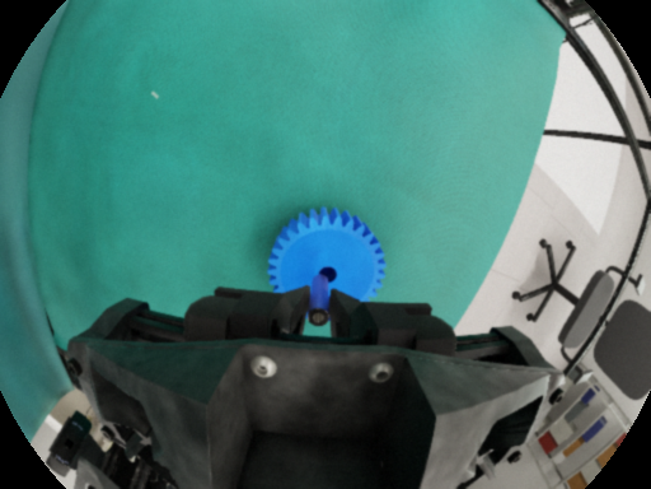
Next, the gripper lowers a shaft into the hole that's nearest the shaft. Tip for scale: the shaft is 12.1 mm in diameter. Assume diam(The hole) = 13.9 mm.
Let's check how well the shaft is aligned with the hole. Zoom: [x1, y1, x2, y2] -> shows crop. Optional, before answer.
[250, 240, 380, 370]
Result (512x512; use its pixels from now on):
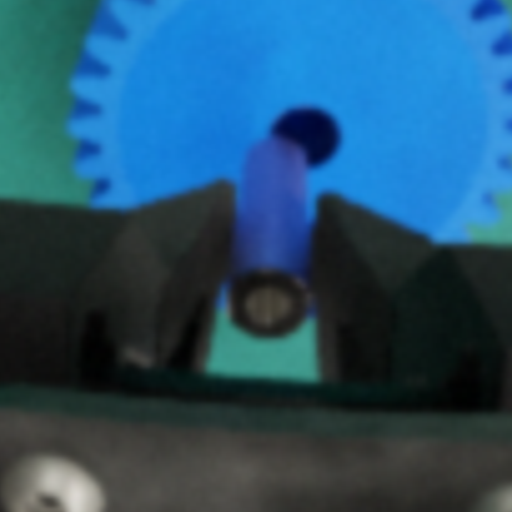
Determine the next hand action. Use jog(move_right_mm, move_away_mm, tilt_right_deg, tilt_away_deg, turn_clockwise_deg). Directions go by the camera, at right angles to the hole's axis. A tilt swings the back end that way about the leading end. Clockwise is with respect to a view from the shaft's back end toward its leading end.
jog(6.2, 2.7, 2, 8, 0)
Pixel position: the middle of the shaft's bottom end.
(275, 164)
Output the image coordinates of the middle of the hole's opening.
(304, 138)
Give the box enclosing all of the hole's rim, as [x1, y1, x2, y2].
[270, 108, 338, 167]
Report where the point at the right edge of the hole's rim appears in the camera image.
(338, 135)
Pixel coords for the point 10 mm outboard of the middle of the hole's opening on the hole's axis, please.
(307, 162)
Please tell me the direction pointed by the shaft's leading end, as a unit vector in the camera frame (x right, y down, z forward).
[0.00, -0.23, 0.97]
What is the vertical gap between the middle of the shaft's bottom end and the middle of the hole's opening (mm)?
14.6 mm
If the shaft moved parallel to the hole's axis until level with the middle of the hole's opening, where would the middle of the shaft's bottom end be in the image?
(273, 129)
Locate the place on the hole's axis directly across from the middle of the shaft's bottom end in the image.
(309, 174)
